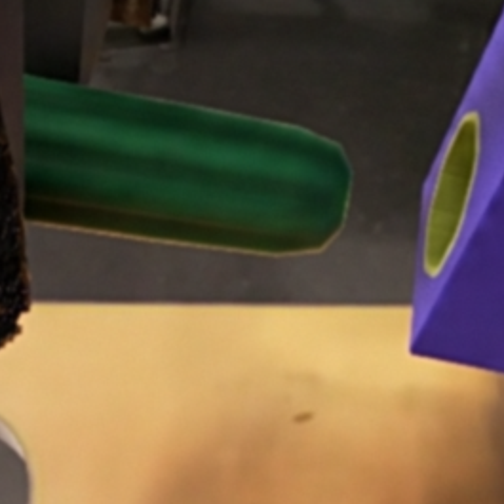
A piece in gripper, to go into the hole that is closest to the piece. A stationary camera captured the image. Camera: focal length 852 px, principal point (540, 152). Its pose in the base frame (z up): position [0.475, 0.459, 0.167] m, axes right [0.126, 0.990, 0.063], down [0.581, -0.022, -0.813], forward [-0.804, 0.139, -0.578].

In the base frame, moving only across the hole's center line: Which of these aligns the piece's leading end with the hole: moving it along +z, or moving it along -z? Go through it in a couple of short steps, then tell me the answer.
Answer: Move toward the bottom of the picture ≈ -5.6 mm, along [0.60, -0.27, -0.75]
Move to the far side ≈ -5.1 mm, along [-0.80, -0.17, -0.58]
z: -5.6 × -0.75 + -5.1 × -0.58 = 7.2 mm
Final answer: +z
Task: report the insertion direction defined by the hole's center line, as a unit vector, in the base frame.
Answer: [0.03, 0.95, -0.32]
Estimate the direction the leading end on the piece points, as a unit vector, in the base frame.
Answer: [0.07, 0.98, -0.19]
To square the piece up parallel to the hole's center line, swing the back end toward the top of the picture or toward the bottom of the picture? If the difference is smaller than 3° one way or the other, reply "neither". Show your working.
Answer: Leading end at (348, 200)
50 mm back along its center line: (40, 150)
If it were straight, that would be at (36, 124)
The difference has a component of 25.9 px toward the bottom of the picture
At about 6.25 px/mm, that's 25.9 / 6.25 = 4.1 mm
Its back end leans asin(4.1 / 50) = 5° that way, so its leading end points toward the top of the picture
Final answer: Up
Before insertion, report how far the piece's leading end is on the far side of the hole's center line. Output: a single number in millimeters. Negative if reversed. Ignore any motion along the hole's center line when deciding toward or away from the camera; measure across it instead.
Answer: +5.1
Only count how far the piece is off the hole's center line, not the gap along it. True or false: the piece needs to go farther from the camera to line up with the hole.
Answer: False
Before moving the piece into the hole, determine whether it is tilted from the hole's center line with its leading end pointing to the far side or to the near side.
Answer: Near side
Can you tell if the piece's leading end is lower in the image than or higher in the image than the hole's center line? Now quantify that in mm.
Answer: 5.6 mm lower
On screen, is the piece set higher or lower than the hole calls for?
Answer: lower
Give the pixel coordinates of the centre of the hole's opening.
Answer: (450, 192)
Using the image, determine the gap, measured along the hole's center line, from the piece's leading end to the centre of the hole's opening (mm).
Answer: 16.3
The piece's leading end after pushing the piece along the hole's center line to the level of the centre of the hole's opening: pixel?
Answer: (436, 222)
